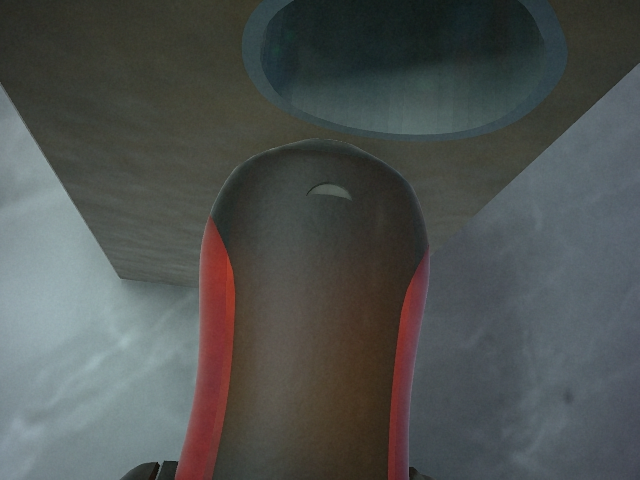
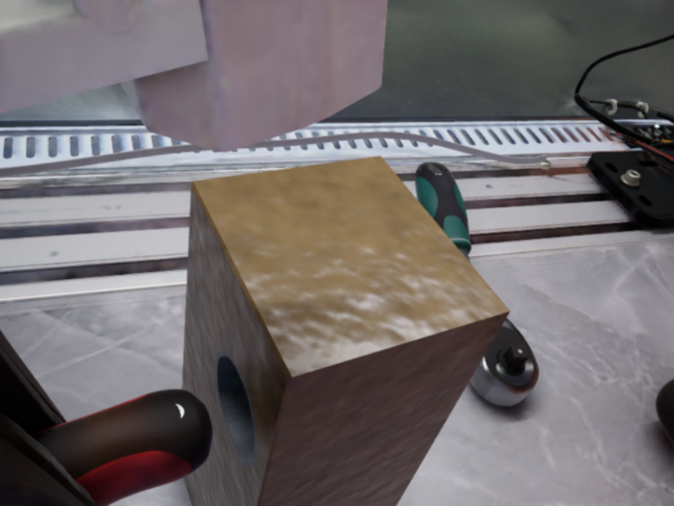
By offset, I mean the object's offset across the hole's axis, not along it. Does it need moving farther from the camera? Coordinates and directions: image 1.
No.

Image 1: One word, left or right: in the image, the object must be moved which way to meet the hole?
right

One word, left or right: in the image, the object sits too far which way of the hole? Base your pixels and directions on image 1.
left

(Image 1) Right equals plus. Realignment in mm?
5.7 mm

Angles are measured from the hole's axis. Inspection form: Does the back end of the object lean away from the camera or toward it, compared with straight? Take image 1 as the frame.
The back end leans 5.8° away from the camera.

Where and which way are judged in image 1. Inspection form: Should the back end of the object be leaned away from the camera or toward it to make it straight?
The back end should be leaned 5.8° toward the camera.

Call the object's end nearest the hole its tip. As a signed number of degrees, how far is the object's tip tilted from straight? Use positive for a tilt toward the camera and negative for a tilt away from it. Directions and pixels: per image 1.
+5.8°
